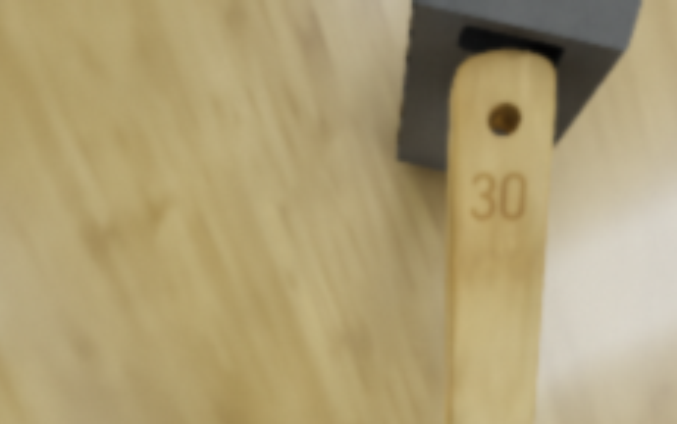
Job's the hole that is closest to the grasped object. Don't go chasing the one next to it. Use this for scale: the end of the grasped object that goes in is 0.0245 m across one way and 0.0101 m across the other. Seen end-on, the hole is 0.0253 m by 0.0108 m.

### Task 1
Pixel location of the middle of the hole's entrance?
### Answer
(509, 47)
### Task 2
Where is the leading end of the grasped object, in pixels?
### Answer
(503, 59)
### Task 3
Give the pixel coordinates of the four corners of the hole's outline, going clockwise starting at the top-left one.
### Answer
(462, 24), (567, 47), (554, 70), (456, 48)
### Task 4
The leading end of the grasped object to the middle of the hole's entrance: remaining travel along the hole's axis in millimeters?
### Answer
2 mm
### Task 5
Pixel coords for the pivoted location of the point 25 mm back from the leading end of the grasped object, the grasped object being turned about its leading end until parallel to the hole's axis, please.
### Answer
(472, 173)
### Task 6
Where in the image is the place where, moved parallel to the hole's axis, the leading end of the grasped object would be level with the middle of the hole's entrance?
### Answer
(505, 48)
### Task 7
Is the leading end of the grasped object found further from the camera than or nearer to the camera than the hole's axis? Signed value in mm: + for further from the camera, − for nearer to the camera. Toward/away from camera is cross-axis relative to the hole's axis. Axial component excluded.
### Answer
0
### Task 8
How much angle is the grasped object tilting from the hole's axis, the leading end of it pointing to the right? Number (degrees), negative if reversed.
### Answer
-13
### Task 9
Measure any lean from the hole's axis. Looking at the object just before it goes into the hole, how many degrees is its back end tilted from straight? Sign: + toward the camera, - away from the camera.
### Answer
+12°
